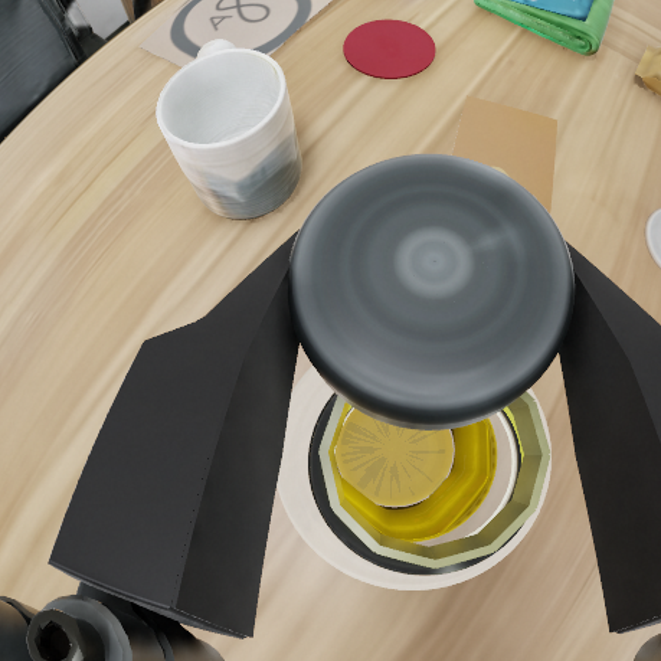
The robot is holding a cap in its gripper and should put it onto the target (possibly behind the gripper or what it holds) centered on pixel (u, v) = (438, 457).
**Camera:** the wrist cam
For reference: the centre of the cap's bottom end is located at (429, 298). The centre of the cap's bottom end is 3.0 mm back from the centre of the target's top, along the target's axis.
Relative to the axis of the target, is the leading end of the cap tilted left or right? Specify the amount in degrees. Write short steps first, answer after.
Leading end at (429, 298)
10 mm back along its center line: (432, 272)
If it were straight, that would be at (437, 275)
The difference has a component of 4.4 px left
At about 7.33 px/mm, that's 4.4 / 7.33 = 0.6 mm
Its back end leans asin(0.6 / 10) = 3° that way, so its leading end points right
Answer: 3° right
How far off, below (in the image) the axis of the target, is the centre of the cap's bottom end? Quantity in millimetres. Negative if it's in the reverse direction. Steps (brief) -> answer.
Leading end at (429, 298), target at (438, 457)
Gap along the axis ≈ 3.0 mm
Pushed straight on, it lands at (427, 304)
Its miss has a component of 154.3 px up in the image
Scale that way ≈ 6.32 px/mm
Offset = 154.3 / 6.32 = 24.4 mm
Answer: -24.4
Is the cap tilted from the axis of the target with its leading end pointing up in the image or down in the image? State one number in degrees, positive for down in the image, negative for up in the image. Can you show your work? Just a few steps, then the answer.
Leading end at (429, 298)
10 mm back along its center line: (432, 272)
If it were straight, that would be at (437, 275)
The difference has a component of 2.8 px up in the image
At about 6.84 px/mm, that's 2.8 / 6.84 = 0.4 mm
Its back end leans asin(0.4 / 10) = 2° that way, so its leading end points down in the image
Answer: 2
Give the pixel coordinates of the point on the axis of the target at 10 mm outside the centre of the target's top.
(448, 459)
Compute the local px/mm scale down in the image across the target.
6.4
